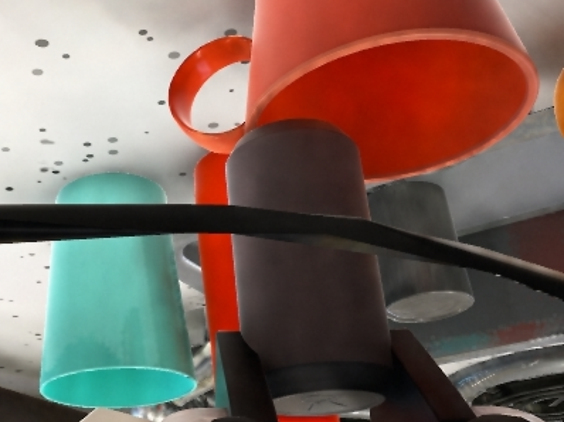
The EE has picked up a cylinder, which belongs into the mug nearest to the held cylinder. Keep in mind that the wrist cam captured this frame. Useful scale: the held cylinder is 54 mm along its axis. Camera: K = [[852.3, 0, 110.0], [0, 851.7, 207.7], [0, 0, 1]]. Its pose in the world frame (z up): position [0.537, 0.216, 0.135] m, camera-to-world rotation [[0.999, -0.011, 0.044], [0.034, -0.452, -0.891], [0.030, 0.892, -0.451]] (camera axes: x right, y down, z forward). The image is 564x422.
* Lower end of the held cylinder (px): [289, 146]
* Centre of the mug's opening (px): [386, 119]
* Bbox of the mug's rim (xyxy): [255, 38, 526, 180]
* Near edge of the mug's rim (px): [380, 43]
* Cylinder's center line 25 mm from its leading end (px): [303, 256]
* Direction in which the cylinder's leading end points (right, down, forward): [-0.02, -0.90, 0.43]
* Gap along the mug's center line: 2.8 mm
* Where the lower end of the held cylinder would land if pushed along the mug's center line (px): [287, 134]
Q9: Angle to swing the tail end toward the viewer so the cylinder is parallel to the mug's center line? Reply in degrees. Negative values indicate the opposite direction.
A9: 1.4
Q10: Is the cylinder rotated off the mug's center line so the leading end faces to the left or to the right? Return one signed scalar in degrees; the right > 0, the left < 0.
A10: 0.9
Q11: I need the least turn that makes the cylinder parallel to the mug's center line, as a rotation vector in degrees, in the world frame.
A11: [-2, 0, 0]
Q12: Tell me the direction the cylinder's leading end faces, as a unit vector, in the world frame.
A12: [0.01, 0.03, -1.00]
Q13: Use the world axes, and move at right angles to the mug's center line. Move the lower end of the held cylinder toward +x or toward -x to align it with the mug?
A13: +x
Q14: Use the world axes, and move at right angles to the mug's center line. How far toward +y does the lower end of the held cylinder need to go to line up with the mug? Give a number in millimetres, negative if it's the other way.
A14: 5.9
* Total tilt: 1.7 degrees
